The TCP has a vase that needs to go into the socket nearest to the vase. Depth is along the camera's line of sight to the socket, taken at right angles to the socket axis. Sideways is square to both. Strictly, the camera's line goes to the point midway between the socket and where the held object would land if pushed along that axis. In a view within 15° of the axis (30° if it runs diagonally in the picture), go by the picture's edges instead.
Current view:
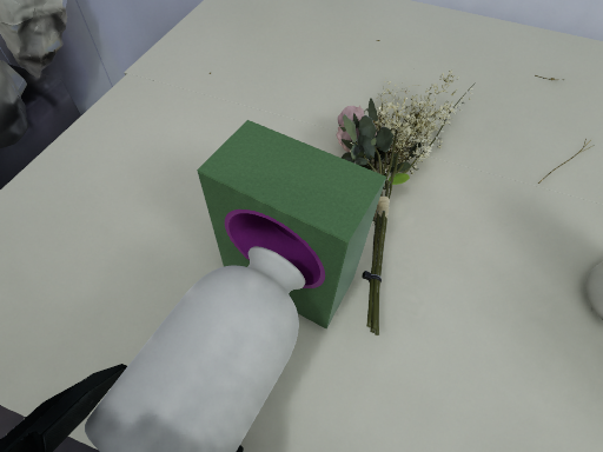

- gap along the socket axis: 9 mm
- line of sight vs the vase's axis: 71 degrees
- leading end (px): x=277, y=266
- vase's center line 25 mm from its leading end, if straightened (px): x=257, y=295
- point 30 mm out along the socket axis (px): x=250, y=284
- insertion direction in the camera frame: [0.49, -0.70, 0.52]
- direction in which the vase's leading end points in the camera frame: [0.51, -0.74, 0.45]
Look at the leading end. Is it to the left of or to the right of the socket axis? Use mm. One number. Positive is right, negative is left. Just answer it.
9
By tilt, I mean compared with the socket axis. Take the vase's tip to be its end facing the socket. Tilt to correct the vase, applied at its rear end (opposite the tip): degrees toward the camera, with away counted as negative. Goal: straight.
5°
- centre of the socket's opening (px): x=273, y=251
